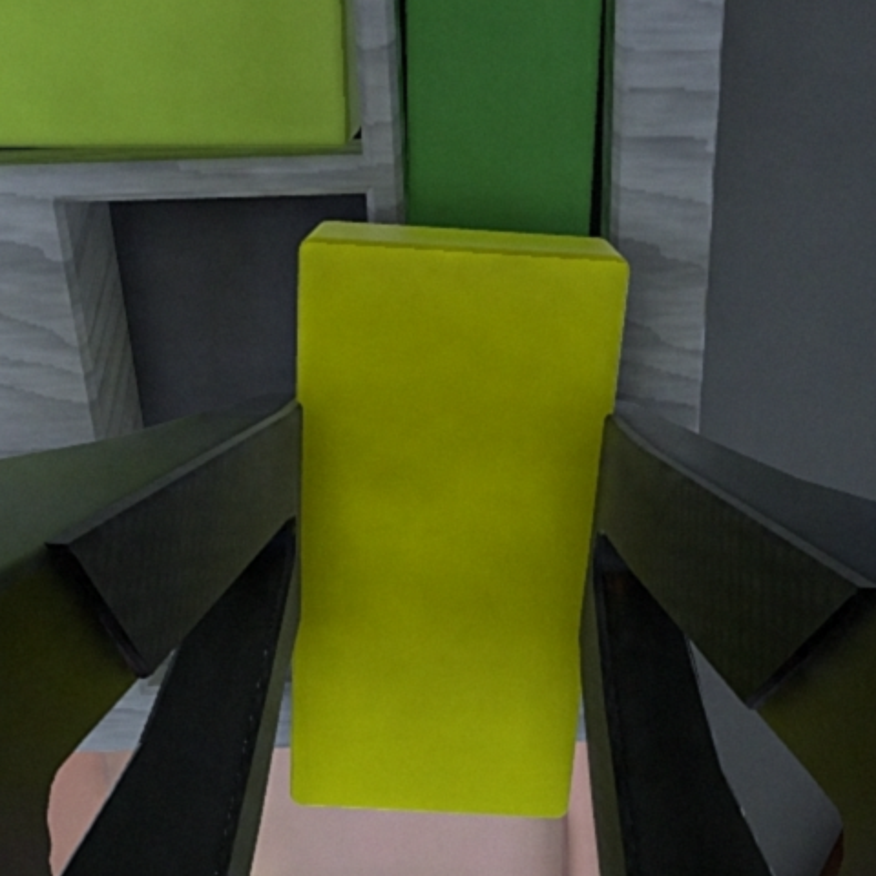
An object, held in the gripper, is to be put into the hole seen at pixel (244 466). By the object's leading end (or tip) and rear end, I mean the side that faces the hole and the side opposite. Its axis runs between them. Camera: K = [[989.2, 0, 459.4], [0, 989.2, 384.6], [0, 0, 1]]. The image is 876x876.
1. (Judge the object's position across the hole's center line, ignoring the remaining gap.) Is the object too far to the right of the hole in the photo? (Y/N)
Y

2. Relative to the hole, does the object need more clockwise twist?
No.

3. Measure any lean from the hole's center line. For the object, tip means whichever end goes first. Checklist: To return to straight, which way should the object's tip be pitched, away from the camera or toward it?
The tip should be pitched 4.3° toward the camera.
